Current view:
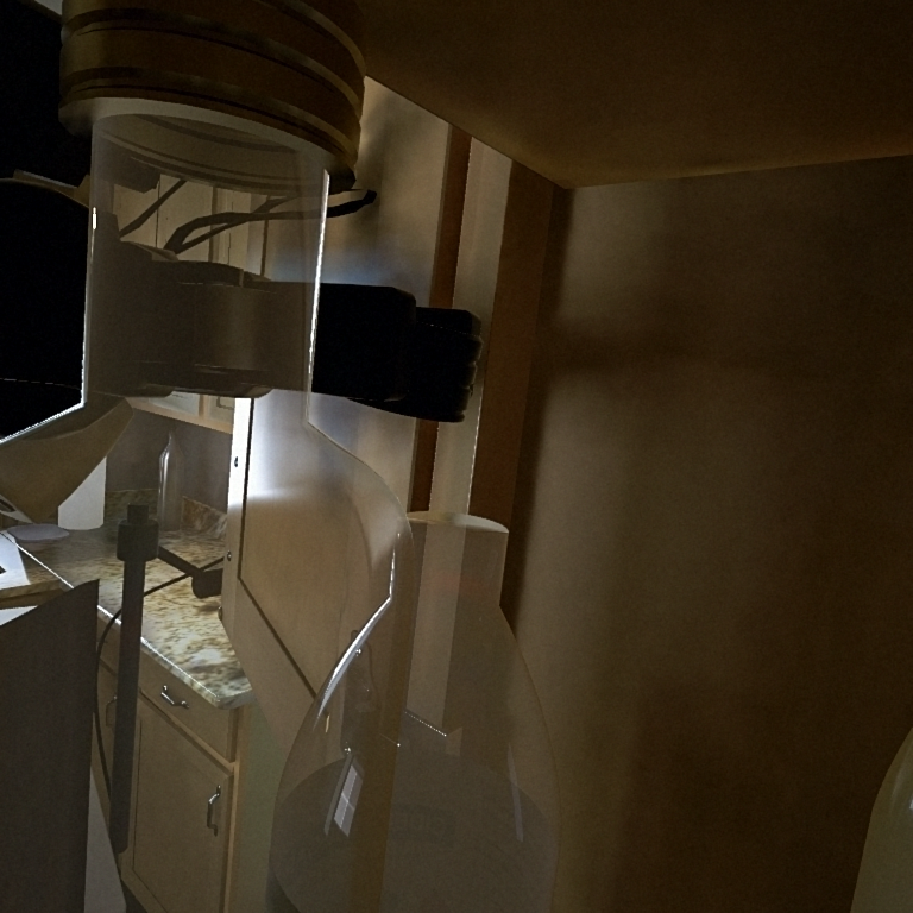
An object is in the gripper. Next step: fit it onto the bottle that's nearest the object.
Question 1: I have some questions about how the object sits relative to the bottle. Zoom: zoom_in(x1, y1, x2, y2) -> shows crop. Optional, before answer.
zoom_in(160, 220, 590, 650)
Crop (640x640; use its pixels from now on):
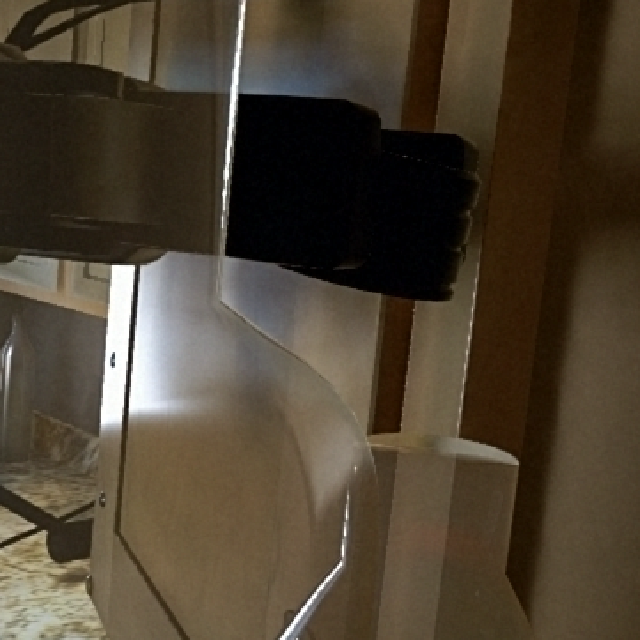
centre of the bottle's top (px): (435, 453)
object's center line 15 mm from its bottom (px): (379, 177)
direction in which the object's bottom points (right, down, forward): [-0.24, 0.95, 0.19]
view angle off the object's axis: 82 degrees
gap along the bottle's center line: 25 mm
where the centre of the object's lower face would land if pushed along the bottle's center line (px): (339, 436)
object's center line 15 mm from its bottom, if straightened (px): (367, 175)
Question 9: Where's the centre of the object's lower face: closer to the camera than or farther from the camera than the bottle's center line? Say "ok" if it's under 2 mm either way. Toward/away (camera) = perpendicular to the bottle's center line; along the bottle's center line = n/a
farther
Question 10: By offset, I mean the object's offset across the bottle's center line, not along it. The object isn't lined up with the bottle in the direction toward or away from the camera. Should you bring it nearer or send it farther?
Nearer
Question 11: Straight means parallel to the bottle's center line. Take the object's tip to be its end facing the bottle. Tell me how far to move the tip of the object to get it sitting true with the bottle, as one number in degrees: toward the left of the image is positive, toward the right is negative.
-7°
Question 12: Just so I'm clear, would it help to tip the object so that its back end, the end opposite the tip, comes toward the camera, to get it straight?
No
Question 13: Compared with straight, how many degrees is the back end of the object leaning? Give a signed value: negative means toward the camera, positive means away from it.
-4°
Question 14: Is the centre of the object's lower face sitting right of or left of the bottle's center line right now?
left
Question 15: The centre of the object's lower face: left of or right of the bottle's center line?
left
